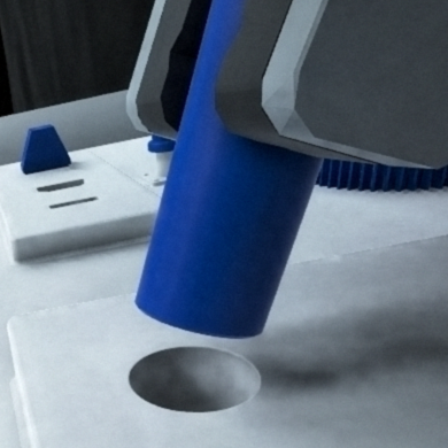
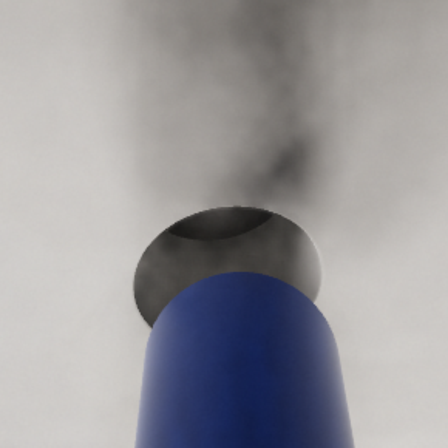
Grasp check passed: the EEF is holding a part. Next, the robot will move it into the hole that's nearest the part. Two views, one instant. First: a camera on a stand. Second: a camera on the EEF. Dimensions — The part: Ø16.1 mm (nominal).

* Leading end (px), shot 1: (195, 317)
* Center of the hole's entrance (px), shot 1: (192, 375)
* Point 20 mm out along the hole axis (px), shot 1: (192, 237)
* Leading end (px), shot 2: (241, 364)
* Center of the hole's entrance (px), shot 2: (228, 282)
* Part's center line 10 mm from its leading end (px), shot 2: (244, 441)
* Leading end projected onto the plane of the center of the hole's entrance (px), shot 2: (229, 278)
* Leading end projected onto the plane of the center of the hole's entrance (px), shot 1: (195, 375)

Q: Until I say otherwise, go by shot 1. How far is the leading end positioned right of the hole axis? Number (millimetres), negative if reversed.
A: 0.4

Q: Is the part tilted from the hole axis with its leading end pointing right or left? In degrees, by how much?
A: Left, 15 deg

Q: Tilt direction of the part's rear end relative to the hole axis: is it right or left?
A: Right

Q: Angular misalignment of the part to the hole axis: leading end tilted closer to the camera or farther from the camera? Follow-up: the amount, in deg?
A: Closer, 13 deg

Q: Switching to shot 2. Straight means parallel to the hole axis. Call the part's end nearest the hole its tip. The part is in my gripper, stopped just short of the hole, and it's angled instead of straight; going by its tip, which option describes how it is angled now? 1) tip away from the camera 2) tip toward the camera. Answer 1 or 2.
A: 1
